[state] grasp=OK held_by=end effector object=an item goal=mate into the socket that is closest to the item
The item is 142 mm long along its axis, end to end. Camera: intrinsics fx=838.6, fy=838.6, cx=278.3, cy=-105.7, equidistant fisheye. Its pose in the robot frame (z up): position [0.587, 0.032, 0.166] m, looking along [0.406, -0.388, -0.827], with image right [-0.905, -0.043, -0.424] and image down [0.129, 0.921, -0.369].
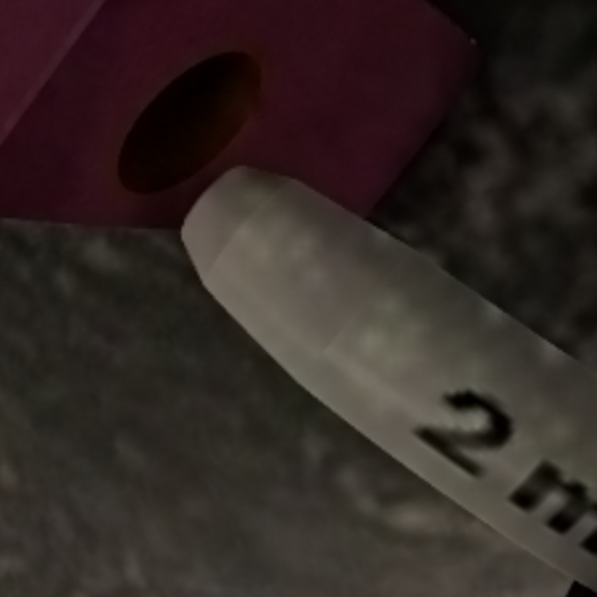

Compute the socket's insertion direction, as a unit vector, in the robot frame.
[0.77, -0.63, 0.00]
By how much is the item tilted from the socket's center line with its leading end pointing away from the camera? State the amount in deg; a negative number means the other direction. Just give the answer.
-7
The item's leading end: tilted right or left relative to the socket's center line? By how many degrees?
left, 6 deg
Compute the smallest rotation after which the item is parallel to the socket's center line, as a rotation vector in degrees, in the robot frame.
[6, 7, -4]
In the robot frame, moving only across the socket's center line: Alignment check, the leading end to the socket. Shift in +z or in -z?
-z
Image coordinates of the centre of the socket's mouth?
x=192, y=125
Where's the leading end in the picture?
x=211, y=201
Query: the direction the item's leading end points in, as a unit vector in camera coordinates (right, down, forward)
[-0.77, -0.48, 0.42]
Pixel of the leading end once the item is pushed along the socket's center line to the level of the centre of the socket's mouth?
x=161, y=150
